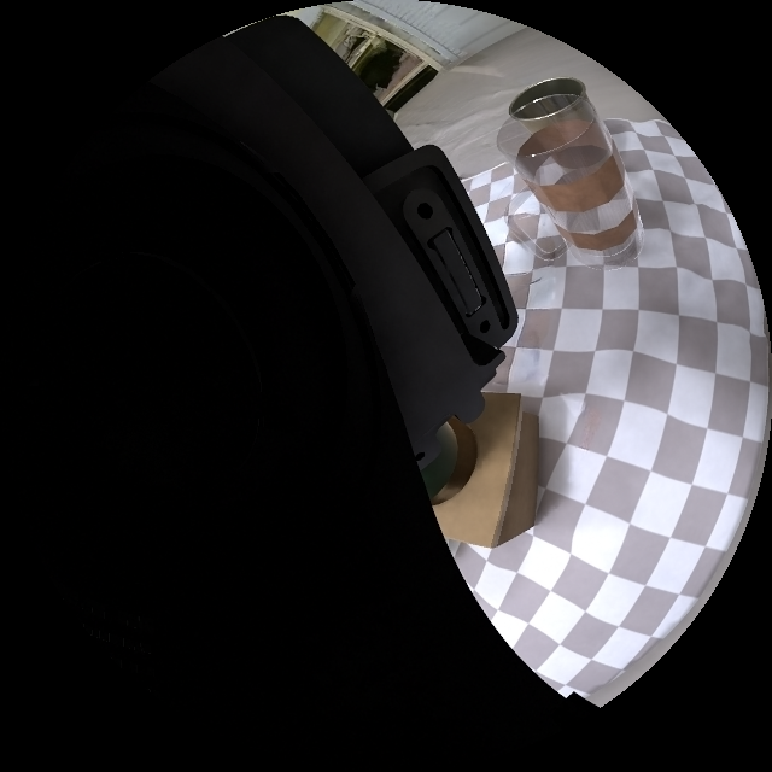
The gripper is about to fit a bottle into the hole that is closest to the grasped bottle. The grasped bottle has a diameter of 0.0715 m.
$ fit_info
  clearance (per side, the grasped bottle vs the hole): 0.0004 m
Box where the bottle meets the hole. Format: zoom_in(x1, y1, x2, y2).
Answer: zoom_in(310, 380, 540, 610)
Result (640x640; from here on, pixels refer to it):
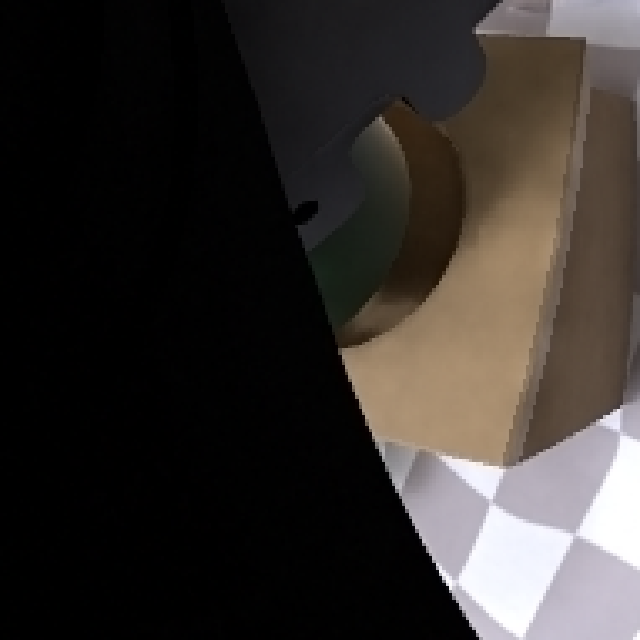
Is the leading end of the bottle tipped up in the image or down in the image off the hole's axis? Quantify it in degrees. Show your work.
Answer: Leading end at [270, 220]
10 mm back along its center line: [249, 202]
If it were straight, that would be at [253, 207]
The difference has a component of 6.3 px up in the image
At about 4.0 px/mm, that's 6.3 / 4.0 = 1.6 mm
Its rear end leans asin(1.6 / 10) = 9° that way, so its leading end points down in the image
Answer: 9° down
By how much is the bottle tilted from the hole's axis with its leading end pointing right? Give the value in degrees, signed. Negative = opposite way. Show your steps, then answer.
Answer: Leading end at [270, 220]
10 mm back along its center line: [249, 202]
If it were straight, that would be at [253, 207]
The difference has a component of 4.3 px left
At about 3.99 px/mm, that's 4.3 / 3.99 = 1.1 mm
Its rear end leans asin(1.1 / 10) = 6° that way, so its leading end points right
Answer: 6
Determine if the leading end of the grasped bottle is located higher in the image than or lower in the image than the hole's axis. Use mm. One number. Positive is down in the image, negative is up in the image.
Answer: 3.7
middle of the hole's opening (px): [320, 208]
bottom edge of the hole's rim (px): [329, 352]
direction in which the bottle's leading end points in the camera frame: [0.55, 0.60, 0.57]
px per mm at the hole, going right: 3.9
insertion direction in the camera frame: [0.47, 0.51, 0.72]
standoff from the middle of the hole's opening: 7.8 mm
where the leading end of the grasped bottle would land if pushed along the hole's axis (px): [283, 229]
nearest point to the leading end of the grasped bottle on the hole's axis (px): [309, 198]
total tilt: 11°
